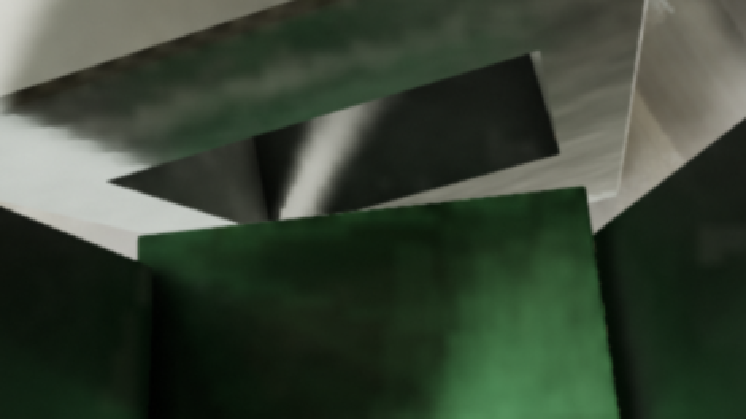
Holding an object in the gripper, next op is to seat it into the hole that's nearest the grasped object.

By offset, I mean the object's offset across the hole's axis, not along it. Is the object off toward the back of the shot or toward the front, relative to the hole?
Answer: Toward the back
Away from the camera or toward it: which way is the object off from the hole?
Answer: away
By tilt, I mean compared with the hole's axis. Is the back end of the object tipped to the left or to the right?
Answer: left
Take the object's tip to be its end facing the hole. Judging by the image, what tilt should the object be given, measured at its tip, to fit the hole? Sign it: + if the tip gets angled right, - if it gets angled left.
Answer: -8°
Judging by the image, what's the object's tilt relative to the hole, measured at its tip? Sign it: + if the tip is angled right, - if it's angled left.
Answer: 8°
